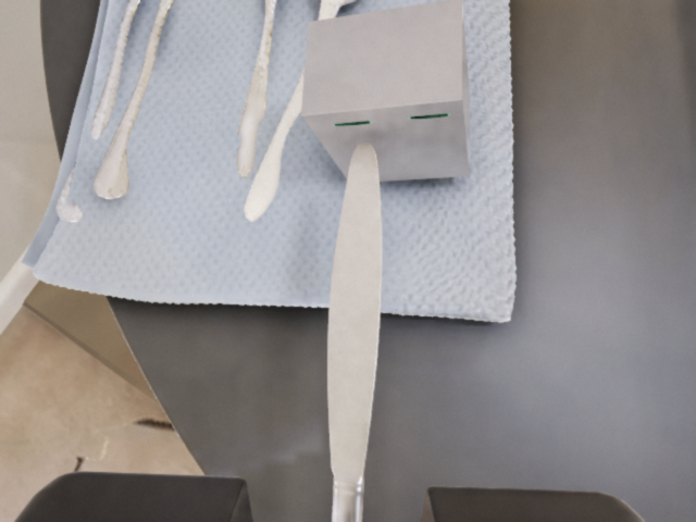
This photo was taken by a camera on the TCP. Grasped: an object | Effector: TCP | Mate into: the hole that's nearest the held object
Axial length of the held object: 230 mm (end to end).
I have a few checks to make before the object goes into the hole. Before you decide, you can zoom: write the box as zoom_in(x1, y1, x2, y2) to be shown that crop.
zoom_in(290, 100, 460, 270)
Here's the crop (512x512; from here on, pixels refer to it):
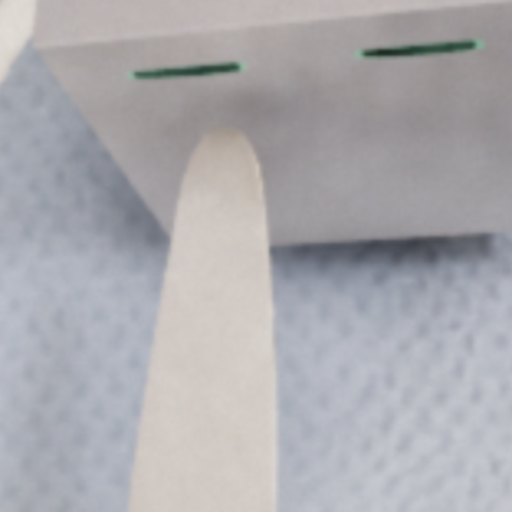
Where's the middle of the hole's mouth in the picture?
(186, 71)
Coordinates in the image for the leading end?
(223, 127)
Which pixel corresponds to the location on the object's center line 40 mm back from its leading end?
(209, 444)
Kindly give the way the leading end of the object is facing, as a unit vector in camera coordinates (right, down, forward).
[0.05, -0.97, 0.25]
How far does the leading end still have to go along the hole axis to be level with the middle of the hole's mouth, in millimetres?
4 mm
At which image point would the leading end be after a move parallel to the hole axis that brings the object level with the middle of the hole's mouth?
(225, 95)
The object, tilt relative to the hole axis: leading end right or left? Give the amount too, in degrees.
0°
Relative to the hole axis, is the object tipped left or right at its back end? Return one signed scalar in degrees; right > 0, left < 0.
0
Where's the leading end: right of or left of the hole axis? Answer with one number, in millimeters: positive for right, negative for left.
5
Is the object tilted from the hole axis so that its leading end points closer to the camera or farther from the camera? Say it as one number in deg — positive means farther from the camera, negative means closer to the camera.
1
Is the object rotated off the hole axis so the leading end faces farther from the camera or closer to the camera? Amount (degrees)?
Farther, 1°
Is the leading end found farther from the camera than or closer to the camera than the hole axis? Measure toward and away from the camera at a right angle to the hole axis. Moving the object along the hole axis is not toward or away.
Farther
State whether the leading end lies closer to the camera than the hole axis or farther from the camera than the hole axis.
Farther
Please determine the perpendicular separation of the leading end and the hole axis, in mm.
7 mm
